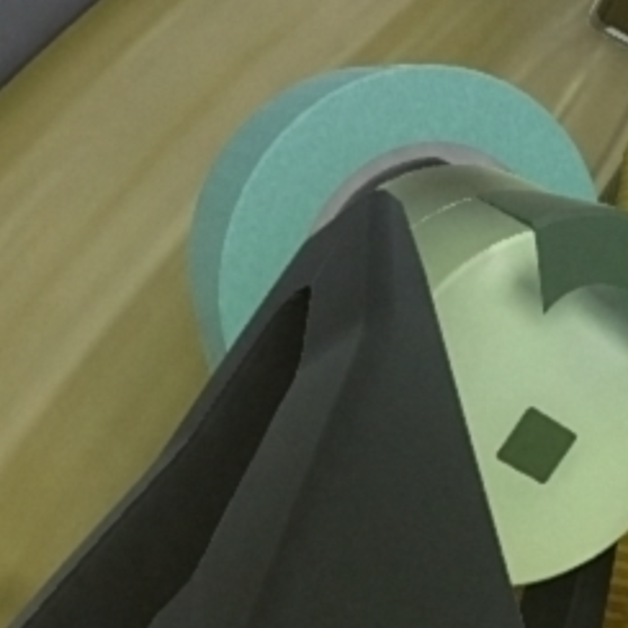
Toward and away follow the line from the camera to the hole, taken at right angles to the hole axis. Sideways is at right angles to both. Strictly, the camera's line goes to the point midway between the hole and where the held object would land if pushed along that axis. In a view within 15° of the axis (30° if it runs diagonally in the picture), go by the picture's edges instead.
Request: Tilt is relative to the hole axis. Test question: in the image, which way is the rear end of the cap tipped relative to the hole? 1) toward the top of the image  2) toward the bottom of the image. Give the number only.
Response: 2

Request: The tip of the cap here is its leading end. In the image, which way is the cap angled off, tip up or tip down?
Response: Tip up

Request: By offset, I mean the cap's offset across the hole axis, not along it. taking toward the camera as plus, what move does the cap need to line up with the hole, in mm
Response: -24 mm

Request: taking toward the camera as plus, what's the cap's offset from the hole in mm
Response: +24 mm

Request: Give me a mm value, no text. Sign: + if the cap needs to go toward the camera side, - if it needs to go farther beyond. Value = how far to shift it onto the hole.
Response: -24
